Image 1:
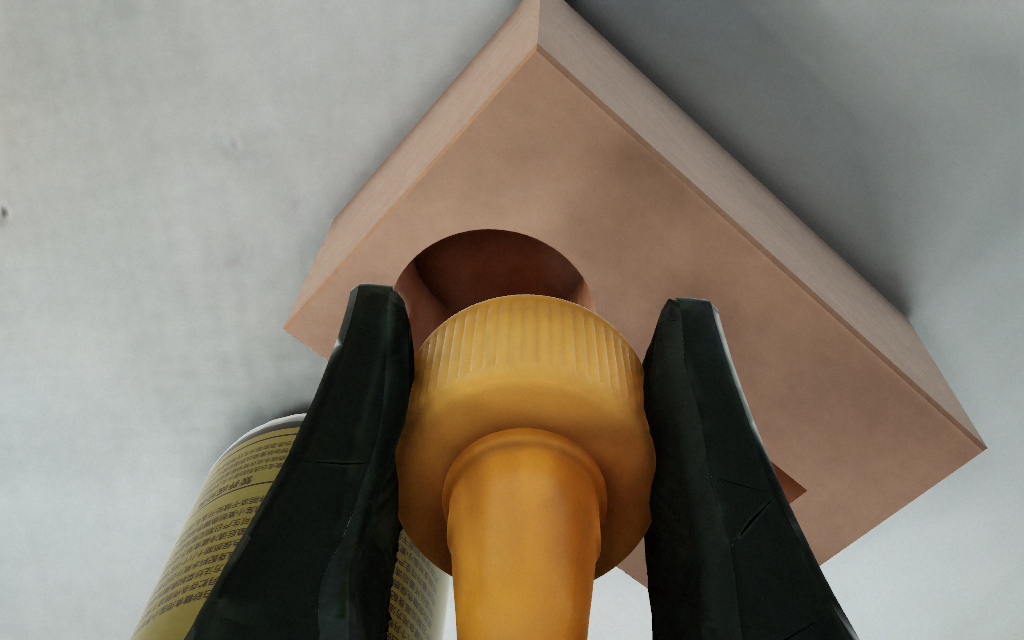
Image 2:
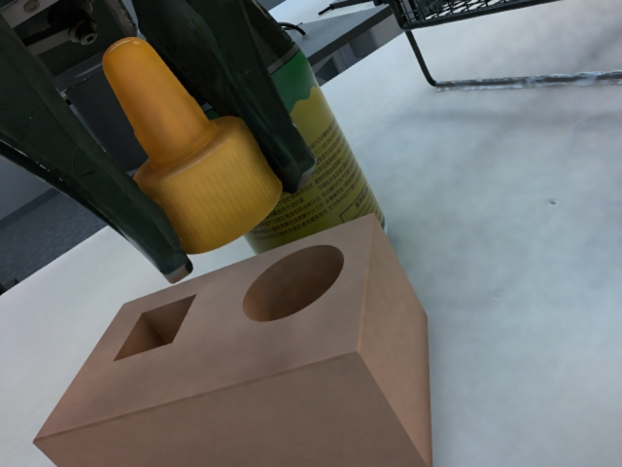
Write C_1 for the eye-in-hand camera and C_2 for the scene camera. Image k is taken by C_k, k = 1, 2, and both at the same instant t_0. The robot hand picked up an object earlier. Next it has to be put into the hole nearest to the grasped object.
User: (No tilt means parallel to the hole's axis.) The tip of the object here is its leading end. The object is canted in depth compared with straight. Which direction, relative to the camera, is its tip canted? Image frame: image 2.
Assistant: Away from the camera

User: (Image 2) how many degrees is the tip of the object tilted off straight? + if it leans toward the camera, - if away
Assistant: -4°

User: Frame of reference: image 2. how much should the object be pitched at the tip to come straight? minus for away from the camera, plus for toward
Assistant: +4°

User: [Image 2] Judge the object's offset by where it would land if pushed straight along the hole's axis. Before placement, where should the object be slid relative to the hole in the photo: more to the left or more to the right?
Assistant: It should be slid more to the right.

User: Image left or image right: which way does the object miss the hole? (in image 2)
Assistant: Image left

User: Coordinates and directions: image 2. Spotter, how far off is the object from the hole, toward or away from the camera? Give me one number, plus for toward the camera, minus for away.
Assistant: +6.1 mm
